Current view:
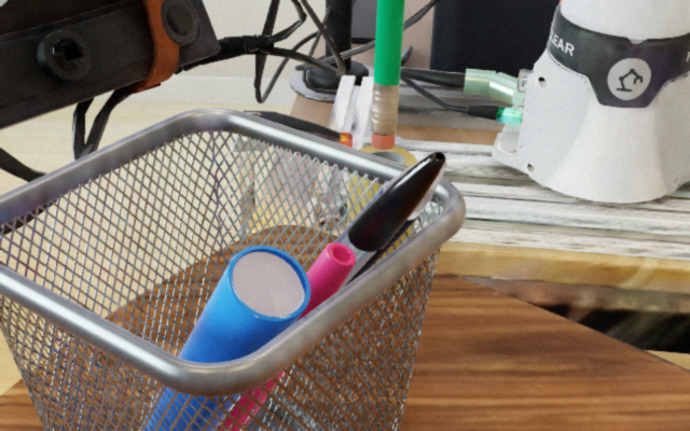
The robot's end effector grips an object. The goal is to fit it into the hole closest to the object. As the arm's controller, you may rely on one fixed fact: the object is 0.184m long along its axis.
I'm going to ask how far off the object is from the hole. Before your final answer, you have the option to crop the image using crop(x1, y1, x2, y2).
crop(300, 50, 440, 190)
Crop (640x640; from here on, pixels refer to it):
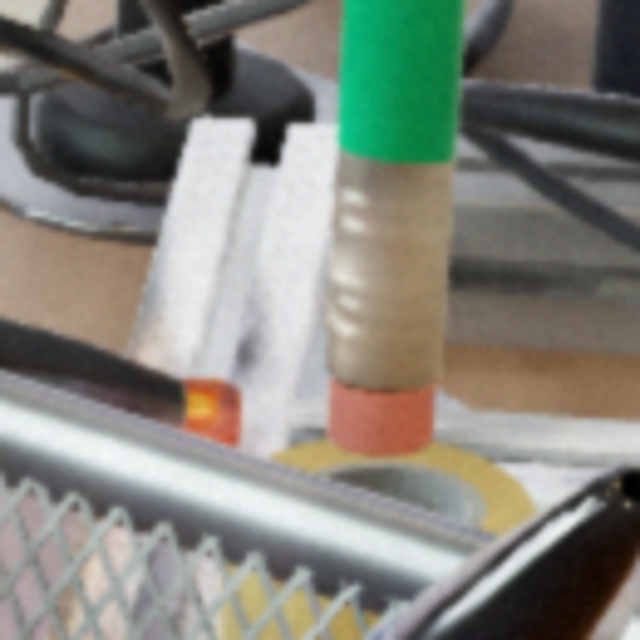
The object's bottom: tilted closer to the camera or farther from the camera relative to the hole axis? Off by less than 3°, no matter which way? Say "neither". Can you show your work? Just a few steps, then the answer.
Bottom at x=378, y=445
30 mm back along its center line: x=402, y=92
If it were straight, that would be at x=387, y=104
The difference has a component of 13.5 px farther from the camera
At about 5.2 px/mm, that's 13.5 / 5.2 = 2.6 mm
Its upper end leans asin(2.6 / 30) = 5° that way, so its bottom points closer to the camera
Answer: closer
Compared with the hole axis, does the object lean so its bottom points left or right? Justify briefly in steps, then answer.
Bottom at x=378, y=445
30 mm back along its center line: x=402, y=92
If it were straight, that would be at x=387, y=104
The difference has a component of 14.7 px right
At about 12.84 px/mm, that's 14.7 / 12.84 = 1.1 mm
Its upper end leans asin(1.1 / 30) = 2° that way, so its bottom points left
Answer: left
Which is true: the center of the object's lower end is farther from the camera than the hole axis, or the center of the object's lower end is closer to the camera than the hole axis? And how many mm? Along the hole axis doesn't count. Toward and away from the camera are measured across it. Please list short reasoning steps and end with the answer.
Bottom at x=378, y=445, hole at x=377, y=510
Gap along the axis ≈ 6.1 mm
Pushed straight in, it lands at x=377, y=511
Its miss has a component of 0.9 px closer to the camera
Scale that way ≈ 5.91 px/mm
Offset = 0.9 / 5.91 = 0.2 mm
Answer: closer, 0.2 mm
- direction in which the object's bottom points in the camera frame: [-0.04, 0.89, 0.46]
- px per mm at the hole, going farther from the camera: 5.9
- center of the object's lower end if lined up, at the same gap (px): x=379, y=444
